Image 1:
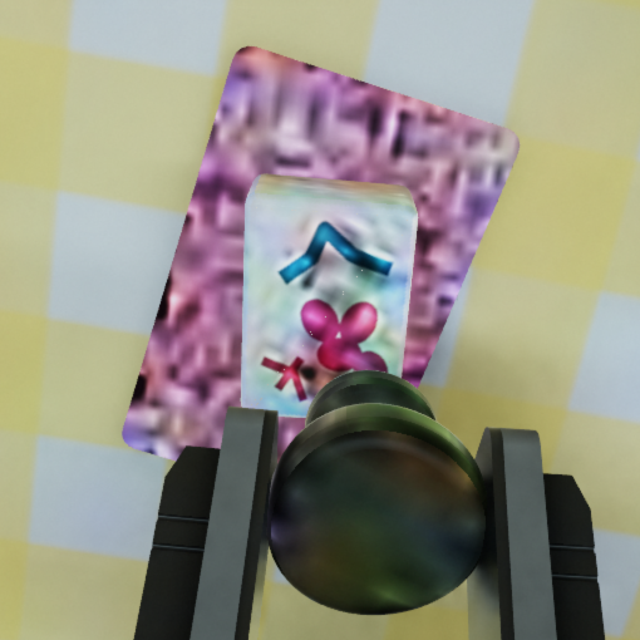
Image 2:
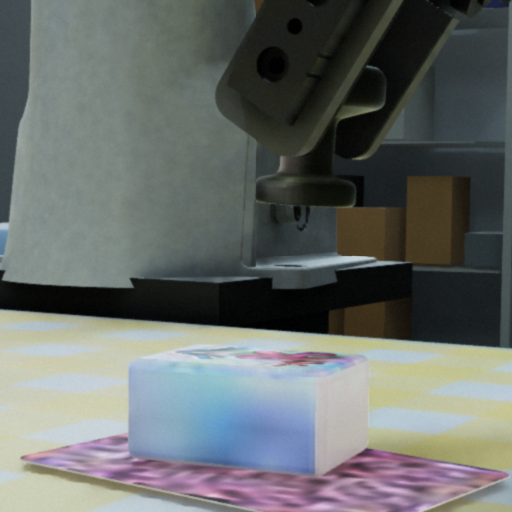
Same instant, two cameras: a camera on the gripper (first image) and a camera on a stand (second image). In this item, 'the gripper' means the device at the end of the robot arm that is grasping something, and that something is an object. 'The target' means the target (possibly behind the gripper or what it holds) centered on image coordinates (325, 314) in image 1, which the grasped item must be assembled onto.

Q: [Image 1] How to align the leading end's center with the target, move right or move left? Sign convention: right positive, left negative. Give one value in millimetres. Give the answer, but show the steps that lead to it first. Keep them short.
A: Leading end at [371, 428], target at [325, 314]
Gap along the axis ≈ 31.5 mm
Pushed straight on, it lands at [366, 358]
Its miss has a component of 39.4 px right
Scale that way ≈ 5.45 px/mm
Offset = 39.4 / 5.45 = 7.2 mm
=> -7.2
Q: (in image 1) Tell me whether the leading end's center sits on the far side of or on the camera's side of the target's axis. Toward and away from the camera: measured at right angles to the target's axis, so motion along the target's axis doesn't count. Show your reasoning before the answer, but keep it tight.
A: Image 1: leading end at [371, 428], target at [325, 314]
Image 2: leading end at [304, 203], target at [251, 356]
Let g be the gap along the axis, d the offset away from image 1's camera, and s the offset to the right in image 1
s ≈ 7.2 mm
In image 1 it looks 17.6 mm out along the axis: 0.31 g + 0.95 d - 0.06 s = 17.6
In image 2 it looks 31.8 mm out along the axis: 0.99 g - 0.04 d + 0.13 s = 31.8
Solving: g = 31.5 mm, d = 8.7 mm
=> Far side
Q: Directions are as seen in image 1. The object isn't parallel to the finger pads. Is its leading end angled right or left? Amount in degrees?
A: 0°
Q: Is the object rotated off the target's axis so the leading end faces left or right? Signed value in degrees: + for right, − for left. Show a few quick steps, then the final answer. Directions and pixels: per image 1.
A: Leading end at [371, 428]
20 mm back along its center line: [373, 494]
If it were straight, that would be at [375, 488]
The difference has a component of 2.6 px left
At about 7.22 px/mm, that's 2.6 / 7.22 = 0.4 mm
Its back end leans asin(0.4 / 20) = 1° that way, so its leading end points right
=> 1
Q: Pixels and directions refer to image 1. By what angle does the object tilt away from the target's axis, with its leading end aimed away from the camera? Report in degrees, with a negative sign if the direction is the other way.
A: -3
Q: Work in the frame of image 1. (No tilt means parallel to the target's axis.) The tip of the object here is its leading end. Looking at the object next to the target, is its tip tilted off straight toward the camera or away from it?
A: Its tip is tilted off toward the camera.
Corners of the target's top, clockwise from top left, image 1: [245, 193], [418, 204], [399, 425], [239, 416]
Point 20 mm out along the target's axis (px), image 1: [324, 352]
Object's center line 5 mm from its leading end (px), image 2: [305, 179]
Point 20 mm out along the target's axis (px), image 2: [252, 259]
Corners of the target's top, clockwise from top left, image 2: [125, 358], [192, 342], [372, 354], [322, 373]
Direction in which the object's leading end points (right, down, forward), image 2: [-0.06, 0.99, 0.11]
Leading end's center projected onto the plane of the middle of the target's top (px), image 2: [302, 354]
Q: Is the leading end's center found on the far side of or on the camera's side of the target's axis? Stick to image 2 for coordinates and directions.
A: Far side
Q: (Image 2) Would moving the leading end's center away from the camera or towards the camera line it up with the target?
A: Towards
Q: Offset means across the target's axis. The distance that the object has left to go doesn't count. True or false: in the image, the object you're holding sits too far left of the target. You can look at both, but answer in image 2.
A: False
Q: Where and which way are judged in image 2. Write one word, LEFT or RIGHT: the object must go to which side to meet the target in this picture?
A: LEFT
